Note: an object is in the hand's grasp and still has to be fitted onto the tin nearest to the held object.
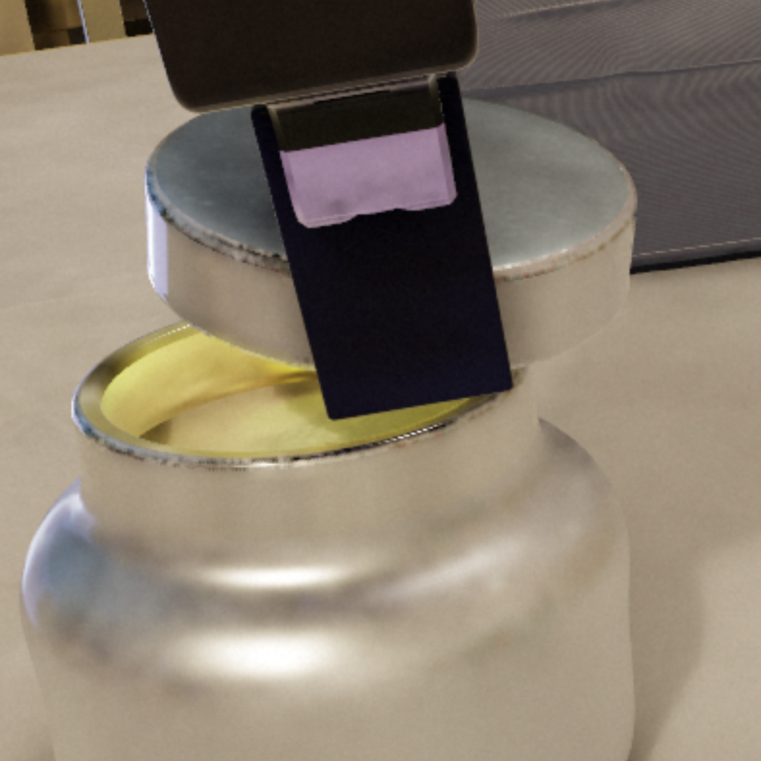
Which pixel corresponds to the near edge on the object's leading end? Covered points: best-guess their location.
(406, 382)
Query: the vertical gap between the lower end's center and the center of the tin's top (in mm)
8.6 mm
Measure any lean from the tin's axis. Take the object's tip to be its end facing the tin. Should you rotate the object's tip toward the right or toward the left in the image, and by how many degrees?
Toward the right, 7°
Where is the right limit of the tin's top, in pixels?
(529, 340)
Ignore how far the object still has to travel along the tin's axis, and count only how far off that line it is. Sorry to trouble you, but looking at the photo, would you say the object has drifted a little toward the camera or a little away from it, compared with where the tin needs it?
away
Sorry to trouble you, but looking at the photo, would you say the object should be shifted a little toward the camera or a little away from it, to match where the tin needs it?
toward
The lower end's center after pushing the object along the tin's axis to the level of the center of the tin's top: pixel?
(397, 325)
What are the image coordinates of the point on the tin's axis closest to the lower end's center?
(292, 303)
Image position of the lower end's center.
(390, 264)
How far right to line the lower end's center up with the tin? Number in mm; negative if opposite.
-13.2
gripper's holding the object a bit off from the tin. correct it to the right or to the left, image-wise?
to the left
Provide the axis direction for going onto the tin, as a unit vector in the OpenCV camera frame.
[0.07, 0.89, 0.46]
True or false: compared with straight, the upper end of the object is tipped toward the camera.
True
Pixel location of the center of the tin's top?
(301, 366)
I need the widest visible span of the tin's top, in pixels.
460 px
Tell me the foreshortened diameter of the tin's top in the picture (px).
164 px
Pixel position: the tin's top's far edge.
(298, 293)
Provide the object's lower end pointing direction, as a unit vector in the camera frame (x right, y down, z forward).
[-0.07, 0.82, 0.57]
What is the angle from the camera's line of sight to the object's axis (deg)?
65°
